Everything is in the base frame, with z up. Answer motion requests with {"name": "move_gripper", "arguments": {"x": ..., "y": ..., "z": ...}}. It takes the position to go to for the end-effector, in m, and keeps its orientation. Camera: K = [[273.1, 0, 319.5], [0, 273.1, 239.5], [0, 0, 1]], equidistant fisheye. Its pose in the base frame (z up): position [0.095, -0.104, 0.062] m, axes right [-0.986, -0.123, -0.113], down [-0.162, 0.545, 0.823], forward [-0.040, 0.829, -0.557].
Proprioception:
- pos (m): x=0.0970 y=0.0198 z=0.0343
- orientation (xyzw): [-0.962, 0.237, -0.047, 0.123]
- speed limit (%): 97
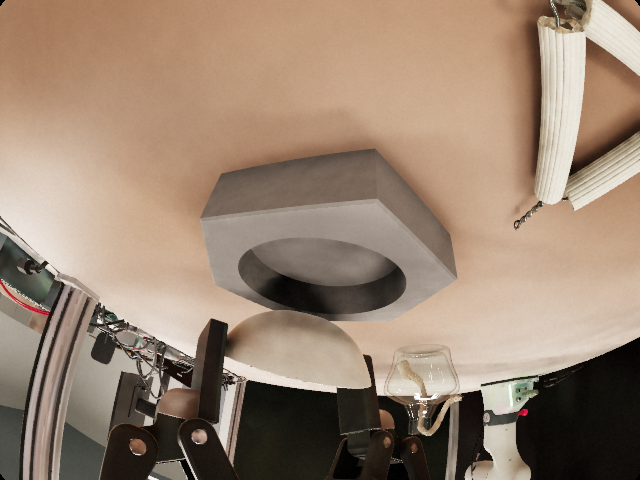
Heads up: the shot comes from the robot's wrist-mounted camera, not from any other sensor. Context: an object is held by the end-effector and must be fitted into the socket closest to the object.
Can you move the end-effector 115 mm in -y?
{"name": "move_gripper", "arguments": {"x": 0.0970, "y": -0.0952, "z": 0.0343}}
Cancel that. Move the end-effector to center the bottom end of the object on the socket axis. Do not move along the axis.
{"name": "move_gripper", "arguments": {"x": 0.0935, "y": -0.0012, "z": 0.0343}}
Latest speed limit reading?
97%
